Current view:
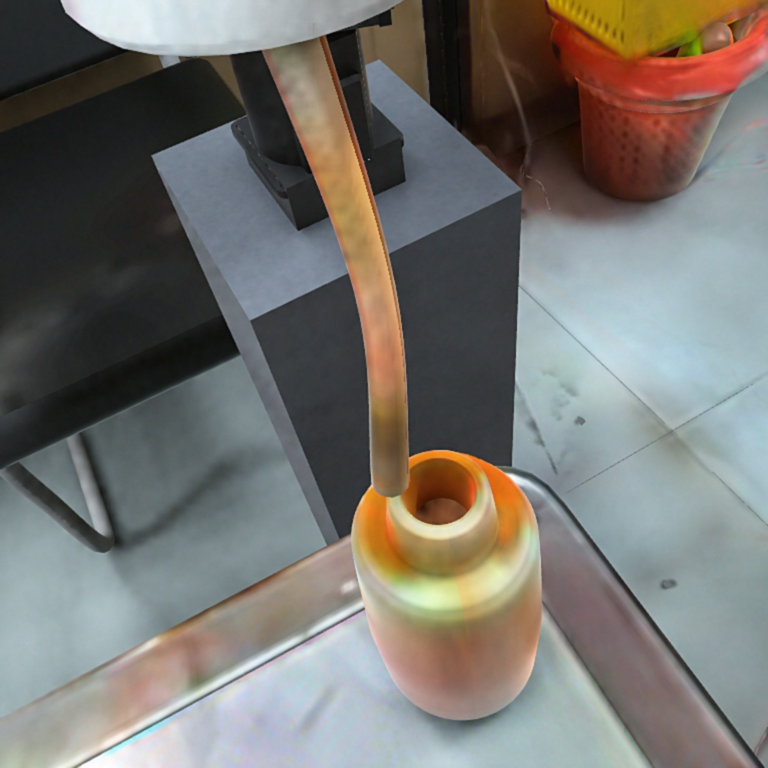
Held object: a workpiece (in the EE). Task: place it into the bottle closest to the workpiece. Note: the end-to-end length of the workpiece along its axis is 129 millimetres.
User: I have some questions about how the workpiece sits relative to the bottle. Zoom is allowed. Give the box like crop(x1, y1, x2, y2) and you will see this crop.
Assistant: crop(260, 320, 520, 580)
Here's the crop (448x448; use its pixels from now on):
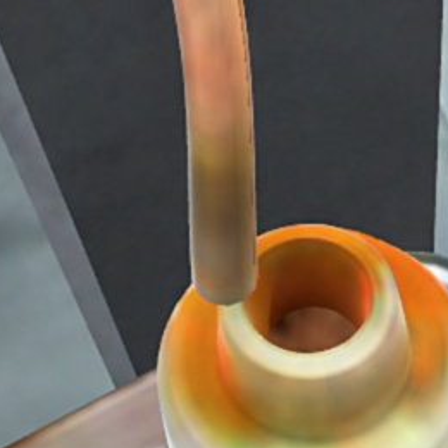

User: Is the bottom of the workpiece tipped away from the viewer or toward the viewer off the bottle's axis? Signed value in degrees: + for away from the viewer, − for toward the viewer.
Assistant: -5

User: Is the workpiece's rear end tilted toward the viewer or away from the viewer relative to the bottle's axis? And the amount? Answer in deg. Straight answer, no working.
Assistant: 5° away

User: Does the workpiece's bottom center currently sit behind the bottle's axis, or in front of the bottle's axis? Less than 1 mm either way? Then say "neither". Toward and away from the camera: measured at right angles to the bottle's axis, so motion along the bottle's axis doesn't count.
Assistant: in front

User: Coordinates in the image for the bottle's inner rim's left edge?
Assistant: (243, 306)

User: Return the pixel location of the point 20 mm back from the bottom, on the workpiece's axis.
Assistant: (201, 166)

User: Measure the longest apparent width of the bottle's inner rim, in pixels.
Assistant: 127

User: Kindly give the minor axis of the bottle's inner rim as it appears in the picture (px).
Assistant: 111

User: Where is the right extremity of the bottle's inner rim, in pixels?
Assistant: (369, 283)

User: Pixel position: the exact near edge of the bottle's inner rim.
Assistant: (318, 353)

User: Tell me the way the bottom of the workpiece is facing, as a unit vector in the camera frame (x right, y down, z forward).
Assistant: [0.12, 0.64, 0.76]

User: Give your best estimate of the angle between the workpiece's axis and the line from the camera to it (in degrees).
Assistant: 33

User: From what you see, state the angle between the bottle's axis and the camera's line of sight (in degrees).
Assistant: 28

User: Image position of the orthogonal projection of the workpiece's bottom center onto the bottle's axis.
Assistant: (298, 237)

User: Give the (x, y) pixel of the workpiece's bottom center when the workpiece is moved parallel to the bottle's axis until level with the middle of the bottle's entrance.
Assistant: (239, 337)

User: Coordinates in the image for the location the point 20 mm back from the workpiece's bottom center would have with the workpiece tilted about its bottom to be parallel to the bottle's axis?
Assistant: (202, 180)
